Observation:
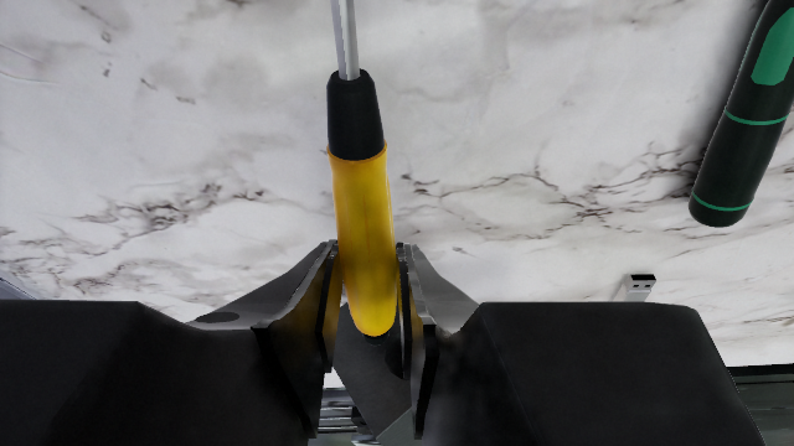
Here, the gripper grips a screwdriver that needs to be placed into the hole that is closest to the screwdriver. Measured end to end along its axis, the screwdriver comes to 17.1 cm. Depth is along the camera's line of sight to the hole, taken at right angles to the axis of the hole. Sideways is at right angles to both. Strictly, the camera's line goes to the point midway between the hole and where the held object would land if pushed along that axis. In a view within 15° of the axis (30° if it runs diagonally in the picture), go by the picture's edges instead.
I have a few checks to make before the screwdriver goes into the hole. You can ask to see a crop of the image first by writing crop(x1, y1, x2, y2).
crop(260, 206, 500, 446)
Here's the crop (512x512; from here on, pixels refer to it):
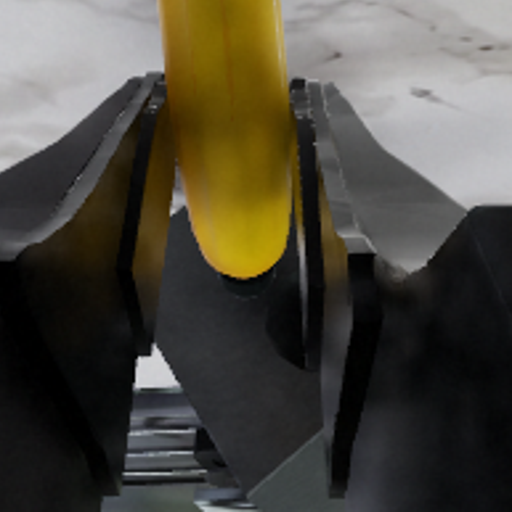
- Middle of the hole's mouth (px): (320, 313)
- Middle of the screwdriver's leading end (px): (247, 280)
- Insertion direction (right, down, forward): [0.29, 0.66, 0.69]
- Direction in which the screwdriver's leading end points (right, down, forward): [0.02, 0.71, 0.70]
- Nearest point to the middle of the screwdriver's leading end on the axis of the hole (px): (315, 306)
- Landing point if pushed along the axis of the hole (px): (252, 287)

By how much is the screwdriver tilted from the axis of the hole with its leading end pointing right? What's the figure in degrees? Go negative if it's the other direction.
-14.7

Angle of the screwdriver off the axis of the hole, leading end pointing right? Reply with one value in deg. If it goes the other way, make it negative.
-14.7

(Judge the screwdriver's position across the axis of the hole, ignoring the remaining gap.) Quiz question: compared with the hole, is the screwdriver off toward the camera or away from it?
Away from it

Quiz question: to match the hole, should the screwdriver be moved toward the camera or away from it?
Toward it
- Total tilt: 16.3°
